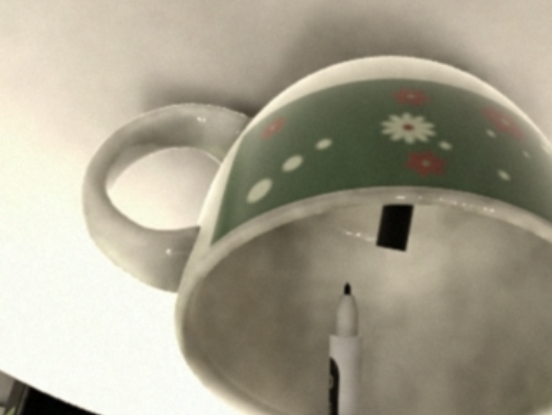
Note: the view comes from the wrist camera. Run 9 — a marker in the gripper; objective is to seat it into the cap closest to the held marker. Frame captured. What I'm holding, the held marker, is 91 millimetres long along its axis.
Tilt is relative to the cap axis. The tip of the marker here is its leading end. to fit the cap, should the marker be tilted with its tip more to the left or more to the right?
right
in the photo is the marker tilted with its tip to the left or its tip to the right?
left
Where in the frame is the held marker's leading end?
[347, 281]
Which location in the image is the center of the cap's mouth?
[390, 249]
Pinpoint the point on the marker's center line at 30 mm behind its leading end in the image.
[345, 381]
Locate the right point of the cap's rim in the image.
[402, 251]
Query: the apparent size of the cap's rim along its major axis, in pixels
23 px
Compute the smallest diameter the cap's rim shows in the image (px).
0 px
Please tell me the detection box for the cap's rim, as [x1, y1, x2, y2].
[379, 246, 402, 251]
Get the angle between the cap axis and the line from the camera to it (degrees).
89 degrees
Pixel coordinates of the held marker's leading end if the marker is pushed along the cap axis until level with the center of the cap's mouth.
[354, 241]
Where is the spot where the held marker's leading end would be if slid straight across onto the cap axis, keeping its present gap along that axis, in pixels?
[383, 286]
